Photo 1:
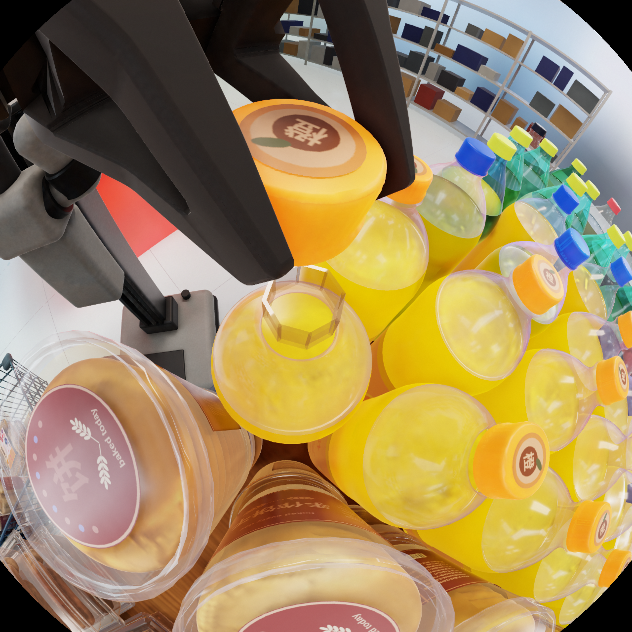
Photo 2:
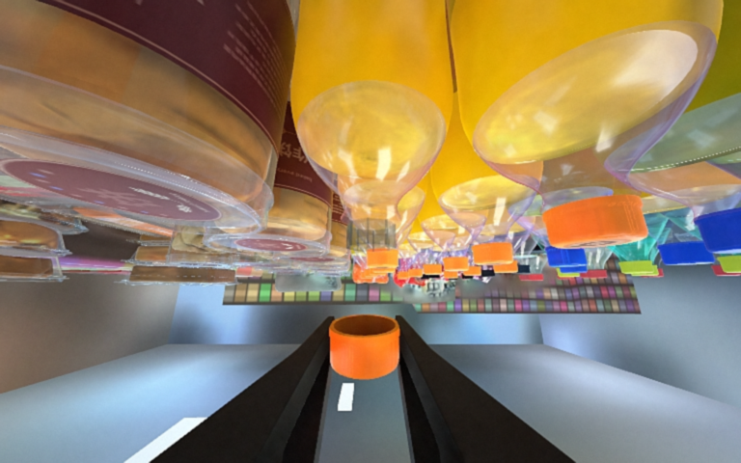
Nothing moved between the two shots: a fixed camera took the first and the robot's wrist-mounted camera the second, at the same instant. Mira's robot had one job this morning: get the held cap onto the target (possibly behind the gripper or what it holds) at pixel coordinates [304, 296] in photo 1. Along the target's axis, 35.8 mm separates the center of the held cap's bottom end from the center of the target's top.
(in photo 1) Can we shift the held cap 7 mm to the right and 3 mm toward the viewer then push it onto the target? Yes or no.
No. Tilt the held cap's back end 7° to the left and 5° away from the viewer, pivoting on its leading end. Then make that move, and guide it straight on.
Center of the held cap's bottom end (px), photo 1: (287, 199)
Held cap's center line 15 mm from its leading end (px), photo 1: (302, 140)
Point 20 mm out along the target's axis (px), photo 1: (312, 258)
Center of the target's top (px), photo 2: (370, 248)
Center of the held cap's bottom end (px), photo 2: (364, 324)
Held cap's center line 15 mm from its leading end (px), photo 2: (364, 359)
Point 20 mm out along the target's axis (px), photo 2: (370, 287)
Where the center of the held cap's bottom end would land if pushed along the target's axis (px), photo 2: (365, 245)
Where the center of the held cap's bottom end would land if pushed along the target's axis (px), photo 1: (282, 286)
